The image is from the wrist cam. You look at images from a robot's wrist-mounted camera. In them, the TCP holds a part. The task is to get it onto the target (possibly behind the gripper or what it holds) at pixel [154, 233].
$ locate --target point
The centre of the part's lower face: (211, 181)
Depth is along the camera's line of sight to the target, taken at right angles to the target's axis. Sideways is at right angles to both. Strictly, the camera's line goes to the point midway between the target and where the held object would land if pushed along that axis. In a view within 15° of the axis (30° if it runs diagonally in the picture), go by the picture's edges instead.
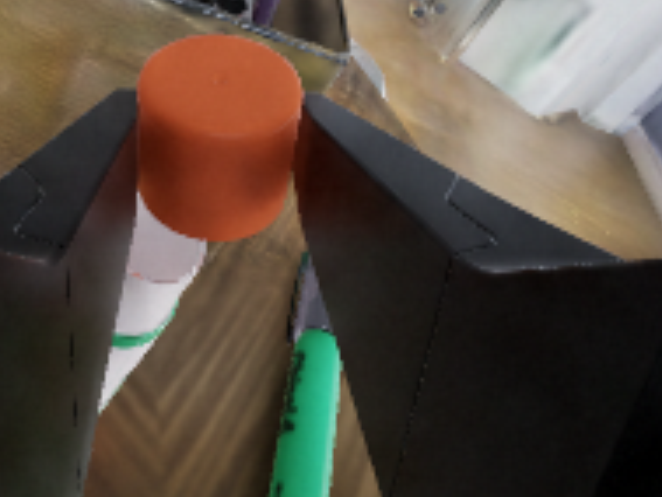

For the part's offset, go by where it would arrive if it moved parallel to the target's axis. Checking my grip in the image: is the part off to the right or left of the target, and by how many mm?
Right, 3.9 mm
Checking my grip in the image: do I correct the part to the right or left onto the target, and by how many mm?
Left, 3.9 mm
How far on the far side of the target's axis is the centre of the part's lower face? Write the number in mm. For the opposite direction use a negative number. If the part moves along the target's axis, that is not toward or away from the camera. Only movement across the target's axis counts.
-5.7
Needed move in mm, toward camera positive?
-5.7 mm
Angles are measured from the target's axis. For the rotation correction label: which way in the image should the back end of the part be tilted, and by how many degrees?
Right, 19°
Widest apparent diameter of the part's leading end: 149 px
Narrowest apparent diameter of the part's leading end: 112 px
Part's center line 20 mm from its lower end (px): (218, 94)
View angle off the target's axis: 40 deg
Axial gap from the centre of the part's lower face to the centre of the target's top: 26.7 mm
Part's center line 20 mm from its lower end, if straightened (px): (262, 103)
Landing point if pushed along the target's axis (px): (158, 263)
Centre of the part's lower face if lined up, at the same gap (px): (205, 151)
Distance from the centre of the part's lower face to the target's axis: 6.9 mm
